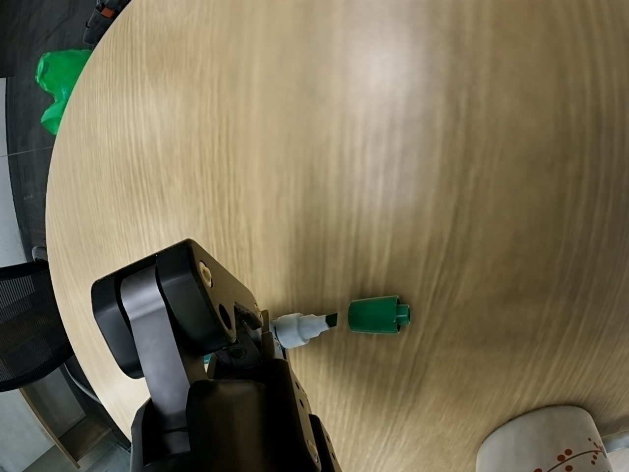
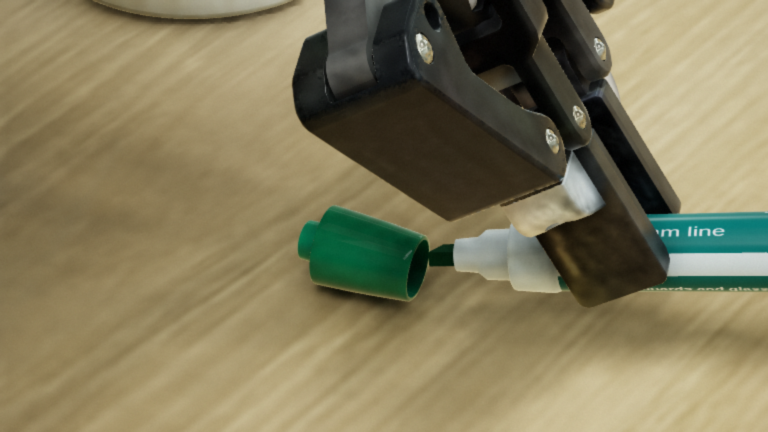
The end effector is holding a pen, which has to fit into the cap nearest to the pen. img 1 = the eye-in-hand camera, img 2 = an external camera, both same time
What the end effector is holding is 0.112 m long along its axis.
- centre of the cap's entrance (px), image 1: (352, 316)
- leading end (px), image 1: (338, 317)
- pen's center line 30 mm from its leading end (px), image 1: (283, 331)
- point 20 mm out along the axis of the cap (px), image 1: (315, 316)
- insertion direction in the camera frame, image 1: [0.91, -0.10, -0.40]
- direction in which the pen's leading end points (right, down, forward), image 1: [0.91, -0.32, -0.27]
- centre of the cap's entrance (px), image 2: (417, 268)
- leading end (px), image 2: (429, 257)
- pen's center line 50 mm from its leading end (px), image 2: (651, 254)
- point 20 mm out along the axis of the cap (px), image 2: (500, 290)
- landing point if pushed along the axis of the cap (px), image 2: (412, 252)
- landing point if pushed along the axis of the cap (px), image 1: (347, 317)
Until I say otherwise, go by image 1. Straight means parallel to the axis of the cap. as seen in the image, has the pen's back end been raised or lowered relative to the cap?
it's been lowered.
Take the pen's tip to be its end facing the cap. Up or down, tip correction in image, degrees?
Down 14°
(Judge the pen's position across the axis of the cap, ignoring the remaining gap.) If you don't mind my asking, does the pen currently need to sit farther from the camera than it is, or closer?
farther
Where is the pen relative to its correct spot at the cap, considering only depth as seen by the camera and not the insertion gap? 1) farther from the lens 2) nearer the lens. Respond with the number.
2
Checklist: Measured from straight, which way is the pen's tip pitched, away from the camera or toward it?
The tip is pitched 3° away from the camera.
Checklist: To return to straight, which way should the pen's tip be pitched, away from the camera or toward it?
The tip should be pitched 3° toward the camera.
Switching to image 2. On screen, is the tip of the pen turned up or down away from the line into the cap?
down
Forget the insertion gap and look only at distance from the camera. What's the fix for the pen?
Move it away from the camera.
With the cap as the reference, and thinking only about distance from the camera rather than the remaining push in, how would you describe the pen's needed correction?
Further from the camera
